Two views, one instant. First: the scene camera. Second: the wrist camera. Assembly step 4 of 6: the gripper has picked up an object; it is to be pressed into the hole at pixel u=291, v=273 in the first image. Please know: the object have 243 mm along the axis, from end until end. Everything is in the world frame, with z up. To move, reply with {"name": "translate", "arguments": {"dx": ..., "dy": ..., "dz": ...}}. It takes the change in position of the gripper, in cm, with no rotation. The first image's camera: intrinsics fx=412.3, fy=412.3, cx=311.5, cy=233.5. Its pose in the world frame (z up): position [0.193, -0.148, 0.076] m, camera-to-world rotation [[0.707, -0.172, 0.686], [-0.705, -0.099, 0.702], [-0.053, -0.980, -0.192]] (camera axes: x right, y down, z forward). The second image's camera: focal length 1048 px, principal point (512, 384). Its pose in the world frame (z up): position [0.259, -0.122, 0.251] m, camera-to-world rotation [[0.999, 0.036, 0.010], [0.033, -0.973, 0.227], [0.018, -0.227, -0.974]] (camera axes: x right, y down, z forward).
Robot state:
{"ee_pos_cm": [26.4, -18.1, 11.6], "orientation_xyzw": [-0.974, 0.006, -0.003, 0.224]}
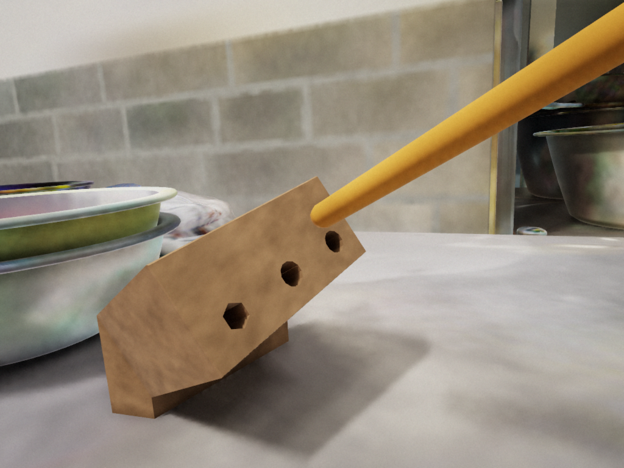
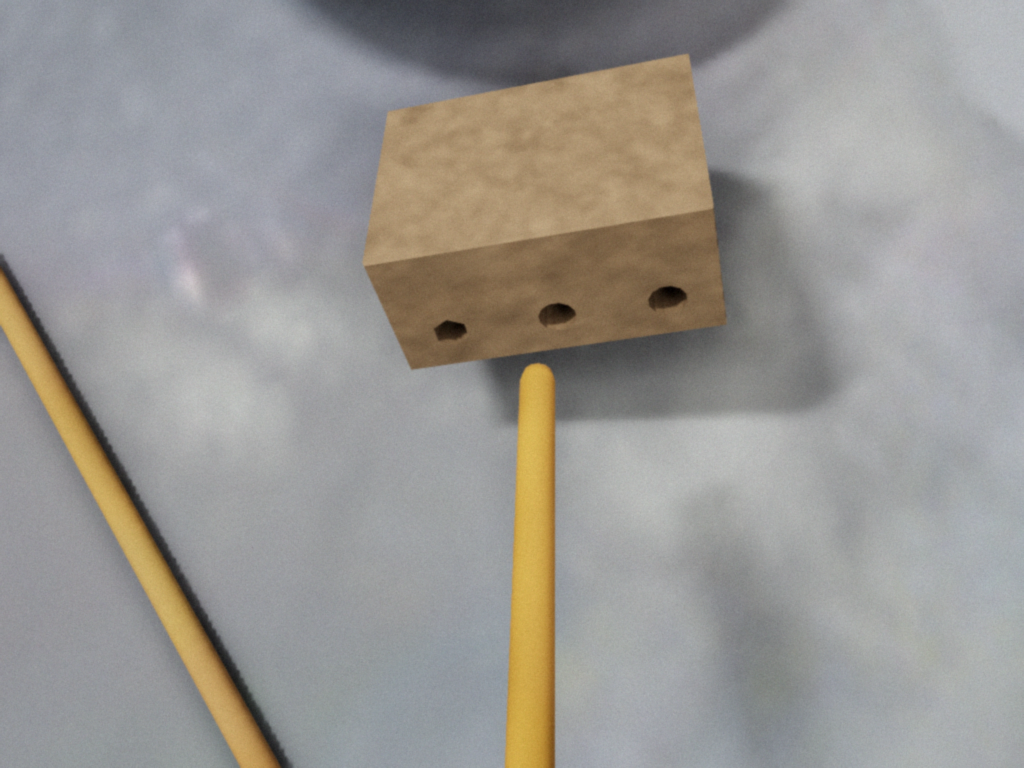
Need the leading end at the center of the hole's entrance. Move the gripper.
{"name": "translate", "arguments": {"dx": 0.4, "dy": 1.7, "dz": -1.8}}

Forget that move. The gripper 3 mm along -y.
{"name": "translate", "arguments": {"dx": 0.0, "dy": -0.3, "dz": 0.0}}
